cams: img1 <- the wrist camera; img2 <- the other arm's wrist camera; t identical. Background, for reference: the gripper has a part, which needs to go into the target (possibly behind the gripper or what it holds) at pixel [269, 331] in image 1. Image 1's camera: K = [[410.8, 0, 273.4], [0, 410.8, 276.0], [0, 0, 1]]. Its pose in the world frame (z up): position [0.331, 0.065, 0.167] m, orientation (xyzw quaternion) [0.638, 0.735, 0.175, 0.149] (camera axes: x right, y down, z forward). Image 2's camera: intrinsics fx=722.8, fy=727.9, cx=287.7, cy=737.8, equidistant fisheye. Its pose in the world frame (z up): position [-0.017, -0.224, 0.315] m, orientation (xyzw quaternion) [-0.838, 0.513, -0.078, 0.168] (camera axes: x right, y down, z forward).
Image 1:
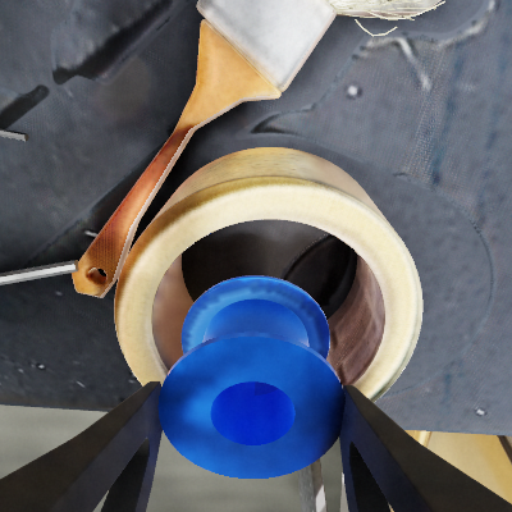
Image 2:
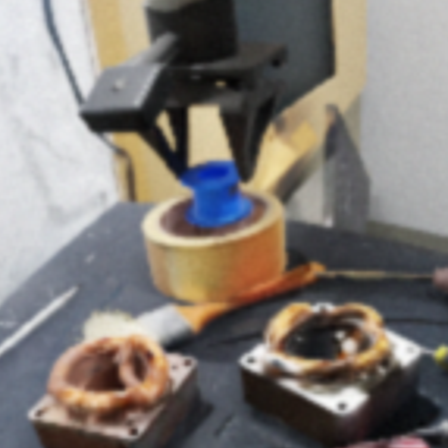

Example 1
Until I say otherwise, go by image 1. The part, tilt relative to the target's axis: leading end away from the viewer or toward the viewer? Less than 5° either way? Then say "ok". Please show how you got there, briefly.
Leading end at (256, 341)
30 mm back along its center line: (254, 404)
If it were straight, that would be at (252, 404)
The difference has a component of 0.9 px toward the viewer
At about 2.73 px/mm, that's 0.9 / 2.73 = 0.3 mm
Its tail end leans asin(0.3 / 30) = 1° that way, so its leading end points away from the viewer
Final answer: ok
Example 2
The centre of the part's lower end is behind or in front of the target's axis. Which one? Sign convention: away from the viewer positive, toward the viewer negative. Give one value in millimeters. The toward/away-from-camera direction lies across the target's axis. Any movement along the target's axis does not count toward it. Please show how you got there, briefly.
Image 1: leading end at (256, 341), target at (269, 331)
Image 2: leading end at (219, 211), target at (212, 213)
Let g be the gap along the axis, d the offset away from image 1's camera, and s the offset to the right in image 1
s ≈ -4.3 mm
In image 1 it looks 3.3 mm out along the axis: 0.56 g + 0.83 d + 0.02 s = 3.3
In image 2 it looks 1.3 mm out along the axis: 0.89 g + 0.4 d + 0.22 s = 1.3
Solving: g = 1.0 mm, d = 3.4 mm
Final answer: 3.4
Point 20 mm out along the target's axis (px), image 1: (268, 369)
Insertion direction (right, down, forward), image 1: [0.00, -0.45, 0.89]
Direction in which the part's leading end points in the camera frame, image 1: [-0.02, -0.44, 0.90]
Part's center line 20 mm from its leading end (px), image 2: (215, 189)
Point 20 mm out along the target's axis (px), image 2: (209, 191)
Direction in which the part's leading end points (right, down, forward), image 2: [0.06, 0.36, 0.93]
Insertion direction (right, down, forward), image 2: [0.04, 0.36, 0.93]
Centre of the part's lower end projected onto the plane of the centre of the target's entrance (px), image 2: (219, 212)
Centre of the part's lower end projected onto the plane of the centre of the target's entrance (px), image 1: (256, 339)
